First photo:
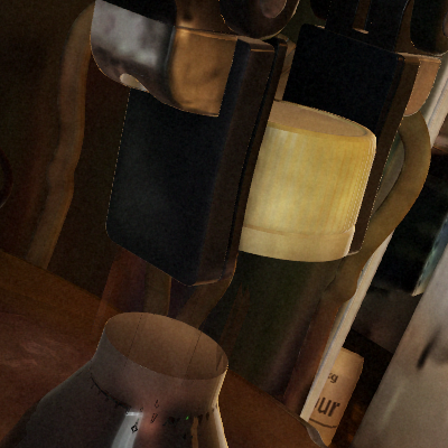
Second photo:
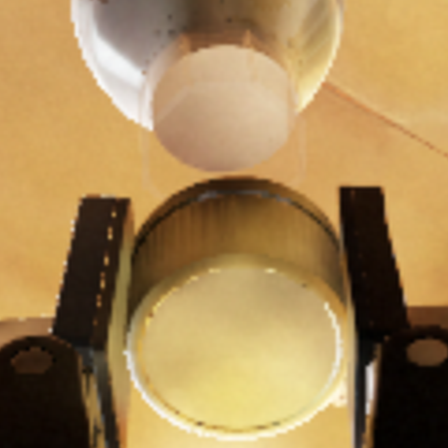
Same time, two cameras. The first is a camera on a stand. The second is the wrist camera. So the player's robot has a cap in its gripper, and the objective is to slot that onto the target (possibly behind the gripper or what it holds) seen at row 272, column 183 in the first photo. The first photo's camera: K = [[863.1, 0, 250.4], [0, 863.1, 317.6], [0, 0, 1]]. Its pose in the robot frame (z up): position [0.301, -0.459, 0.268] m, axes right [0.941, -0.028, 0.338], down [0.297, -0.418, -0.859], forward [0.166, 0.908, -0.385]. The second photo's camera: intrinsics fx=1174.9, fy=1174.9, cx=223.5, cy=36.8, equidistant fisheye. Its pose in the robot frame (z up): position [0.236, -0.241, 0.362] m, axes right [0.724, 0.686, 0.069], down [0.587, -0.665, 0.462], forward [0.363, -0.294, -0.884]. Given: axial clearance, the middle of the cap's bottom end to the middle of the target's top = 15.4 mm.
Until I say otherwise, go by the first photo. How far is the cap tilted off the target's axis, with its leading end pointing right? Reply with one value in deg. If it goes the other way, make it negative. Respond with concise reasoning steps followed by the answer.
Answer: Leading end at (256, 226)
20 mm back along its center line: (282, 112)
If it were straight, that would be at (297, 117)
The difference has a component of 15.3 px left
At about 6.03 px/mm, that's 15.3 / 6.03 = 2.5 mm
Its tail end leans asin(2.5 / 20) = 7° that way, so its leading end points right
Final answer: 7
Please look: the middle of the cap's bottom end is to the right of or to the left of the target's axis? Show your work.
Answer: Leading end at (256, 226), target at (183, 272)
Gap along the axis ≈ 15.4 mm
Pushed straight on, it lands at (227, 302)
Its miss has a component of 50.9 px right
Scale that way ≈ 5.43 px/mm
Offset = 50.9 / 5.43 = 9.4 mm
Final answer: Right
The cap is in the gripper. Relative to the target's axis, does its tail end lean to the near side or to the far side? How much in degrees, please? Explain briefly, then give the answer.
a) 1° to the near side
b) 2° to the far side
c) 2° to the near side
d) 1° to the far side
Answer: Leading end at (256, 226)
20 mm back along its center line: (282, 112)
If it were straight, that would be at (297, 117)
The difference has a component of 0.6 px to the far side
At about 1.02 px/mm, that's 0.6 / 1.02 = 0.6 mm
Its tail end leans asin(0.6 / 20) = 2° that way, so its leading end points to the near side
Final answer: b
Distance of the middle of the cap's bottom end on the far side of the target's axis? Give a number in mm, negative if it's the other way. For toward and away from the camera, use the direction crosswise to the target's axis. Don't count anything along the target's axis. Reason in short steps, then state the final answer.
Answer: The first photo: leading end at (256, 226), target at (183, 272)
The second photo: leading end at (236, 273), target at (223, 155)
Let g be the gap along the axis, d the offset away from the first photo's camera, and s the offset to the right in the first photo
s ≈ 9.4 mm
In the first photo it looks 11.8 mm out along the axis: 0.93 g + 0.36 d - 0.01 s = 11.8
In the second photo it looks -0.2 mm across the axis (right is positive): 0.83 d + 0.56 s = -0.2
Solving: g = 15.3 mm, d = -6.6 mm
Final answer: -6.6
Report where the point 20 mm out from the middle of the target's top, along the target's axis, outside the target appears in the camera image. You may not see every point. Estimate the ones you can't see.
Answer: (218, 174)
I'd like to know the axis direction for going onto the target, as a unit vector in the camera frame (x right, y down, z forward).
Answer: [-0.34, 0.86, 0.38]
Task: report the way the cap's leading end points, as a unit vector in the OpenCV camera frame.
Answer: [-0.22, 0.91, 0.36]
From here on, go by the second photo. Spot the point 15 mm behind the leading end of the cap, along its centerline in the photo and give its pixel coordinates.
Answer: (238, 330)
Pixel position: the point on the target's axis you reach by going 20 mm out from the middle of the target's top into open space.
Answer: (232, 232)
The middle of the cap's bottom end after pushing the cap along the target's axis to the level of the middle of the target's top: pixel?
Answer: (229, 214)
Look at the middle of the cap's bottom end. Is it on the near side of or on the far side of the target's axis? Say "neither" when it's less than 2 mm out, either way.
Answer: Far side
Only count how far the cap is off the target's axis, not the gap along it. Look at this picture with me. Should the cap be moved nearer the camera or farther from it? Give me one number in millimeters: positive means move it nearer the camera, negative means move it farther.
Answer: +11.5 mm
